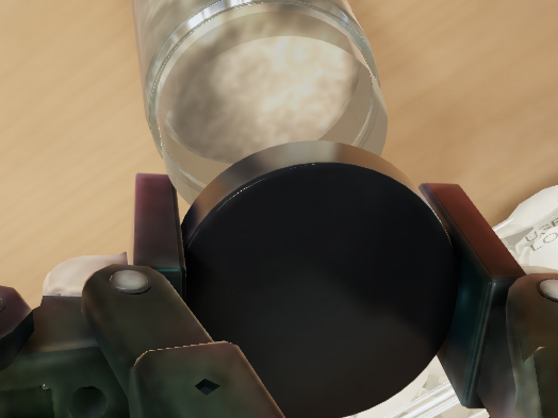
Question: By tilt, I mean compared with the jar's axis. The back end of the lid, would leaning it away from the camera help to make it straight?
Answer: Yes
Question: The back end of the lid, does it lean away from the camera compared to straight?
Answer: No
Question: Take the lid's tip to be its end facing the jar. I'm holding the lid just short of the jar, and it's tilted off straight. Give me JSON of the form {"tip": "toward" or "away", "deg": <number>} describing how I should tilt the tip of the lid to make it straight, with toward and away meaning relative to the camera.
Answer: {"tip": "toward", "deg": 15}
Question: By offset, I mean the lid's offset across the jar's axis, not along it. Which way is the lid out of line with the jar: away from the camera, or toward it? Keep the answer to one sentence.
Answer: It is out of line away from the camera.
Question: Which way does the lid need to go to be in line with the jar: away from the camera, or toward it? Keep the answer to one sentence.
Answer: It needs to go toward the camera.
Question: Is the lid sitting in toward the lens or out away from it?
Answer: out
